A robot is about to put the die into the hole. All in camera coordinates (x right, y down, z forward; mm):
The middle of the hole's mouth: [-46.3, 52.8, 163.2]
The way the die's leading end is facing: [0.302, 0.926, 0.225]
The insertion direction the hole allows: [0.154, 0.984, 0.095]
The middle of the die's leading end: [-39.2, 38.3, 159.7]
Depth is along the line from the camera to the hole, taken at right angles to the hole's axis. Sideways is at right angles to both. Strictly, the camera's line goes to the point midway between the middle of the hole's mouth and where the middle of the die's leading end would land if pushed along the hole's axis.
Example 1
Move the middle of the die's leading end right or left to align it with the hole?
Left

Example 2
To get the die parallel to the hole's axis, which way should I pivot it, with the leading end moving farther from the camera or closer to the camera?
Closer

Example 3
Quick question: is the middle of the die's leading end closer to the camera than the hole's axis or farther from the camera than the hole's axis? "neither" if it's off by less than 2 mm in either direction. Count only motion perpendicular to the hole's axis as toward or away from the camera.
Closer

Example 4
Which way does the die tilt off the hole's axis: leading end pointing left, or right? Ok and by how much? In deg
Right, 11°
